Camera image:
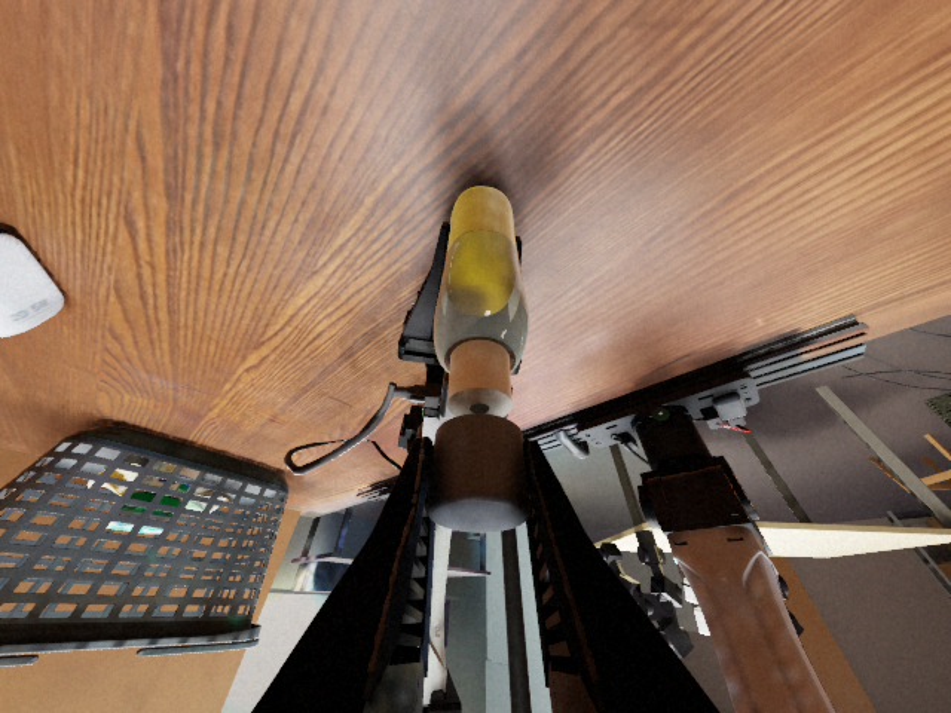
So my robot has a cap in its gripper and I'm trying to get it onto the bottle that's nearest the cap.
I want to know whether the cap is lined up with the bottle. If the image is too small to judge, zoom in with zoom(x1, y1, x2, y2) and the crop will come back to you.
zoom(360, 370, 570, 580)
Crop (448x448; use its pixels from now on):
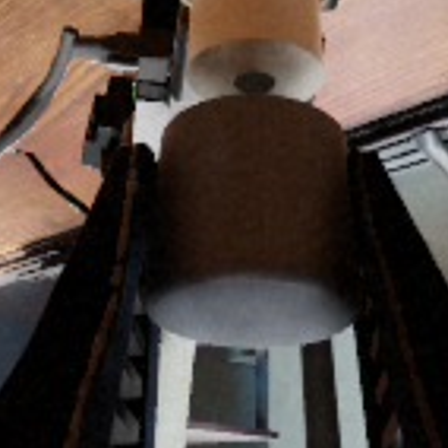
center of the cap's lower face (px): (253, 148)
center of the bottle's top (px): (254, 82)
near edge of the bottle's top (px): (255, 42)
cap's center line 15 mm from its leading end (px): (253, 236)
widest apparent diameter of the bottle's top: 138 px
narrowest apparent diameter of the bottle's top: 73 px
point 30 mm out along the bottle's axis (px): (253, 252)
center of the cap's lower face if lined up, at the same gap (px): (254, 150)
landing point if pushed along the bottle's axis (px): (254, 80)
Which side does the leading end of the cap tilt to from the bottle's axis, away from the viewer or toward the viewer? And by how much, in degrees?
5° away
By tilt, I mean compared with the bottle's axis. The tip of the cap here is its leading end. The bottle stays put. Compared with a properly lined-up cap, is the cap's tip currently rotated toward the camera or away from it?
The tip is rotated 5° away from the camera.
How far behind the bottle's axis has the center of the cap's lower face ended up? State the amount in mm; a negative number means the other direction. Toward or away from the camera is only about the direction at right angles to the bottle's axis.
-0.7
